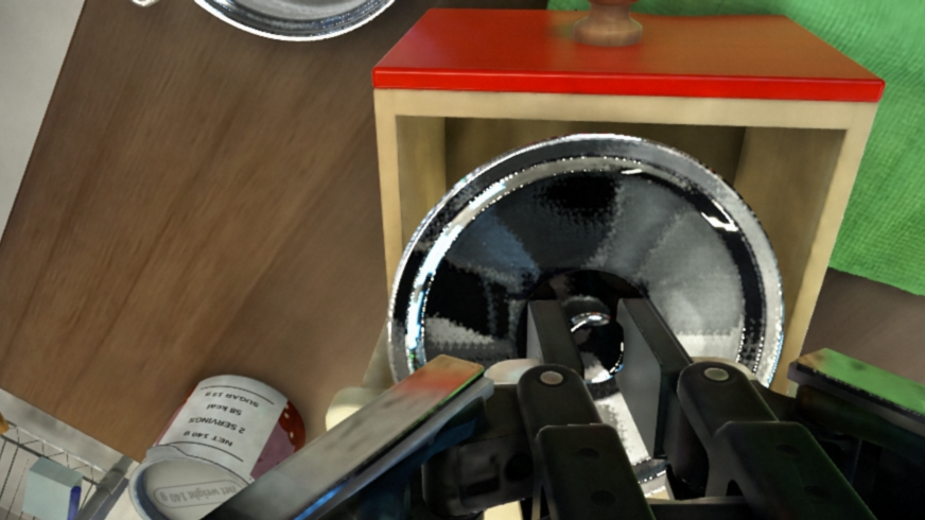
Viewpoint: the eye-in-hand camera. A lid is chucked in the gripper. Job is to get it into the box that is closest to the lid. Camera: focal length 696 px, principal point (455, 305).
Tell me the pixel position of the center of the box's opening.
(589, 323)

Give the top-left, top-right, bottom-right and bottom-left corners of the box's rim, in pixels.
(394, 114), (848, 128), (740, 484), (414, 455)

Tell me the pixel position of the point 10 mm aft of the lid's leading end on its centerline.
(589, 346)

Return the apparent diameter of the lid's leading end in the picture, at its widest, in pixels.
341

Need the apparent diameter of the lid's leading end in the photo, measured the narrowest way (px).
314

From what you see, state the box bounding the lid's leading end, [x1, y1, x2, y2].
[414, 161, 751, 481]

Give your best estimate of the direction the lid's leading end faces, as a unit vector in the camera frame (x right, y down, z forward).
[0.00, -0.30, 0.96]

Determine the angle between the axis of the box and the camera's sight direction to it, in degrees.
34

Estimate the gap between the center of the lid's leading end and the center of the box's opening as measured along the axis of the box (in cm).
1.44

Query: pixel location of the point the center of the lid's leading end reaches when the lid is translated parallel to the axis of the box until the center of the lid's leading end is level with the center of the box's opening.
(581, 302)

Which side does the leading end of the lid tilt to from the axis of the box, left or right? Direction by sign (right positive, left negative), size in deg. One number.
-10

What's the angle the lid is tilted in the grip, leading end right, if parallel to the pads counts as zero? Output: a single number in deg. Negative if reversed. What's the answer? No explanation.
0

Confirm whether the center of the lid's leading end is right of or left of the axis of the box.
left

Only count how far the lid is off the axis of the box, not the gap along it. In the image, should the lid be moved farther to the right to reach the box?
Yes

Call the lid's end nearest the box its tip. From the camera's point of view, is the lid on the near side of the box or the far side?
The near side.

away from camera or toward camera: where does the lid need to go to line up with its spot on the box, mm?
away from camera, 7.1 mm

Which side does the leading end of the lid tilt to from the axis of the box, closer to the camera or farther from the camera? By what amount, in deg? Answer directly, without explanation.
15° farther
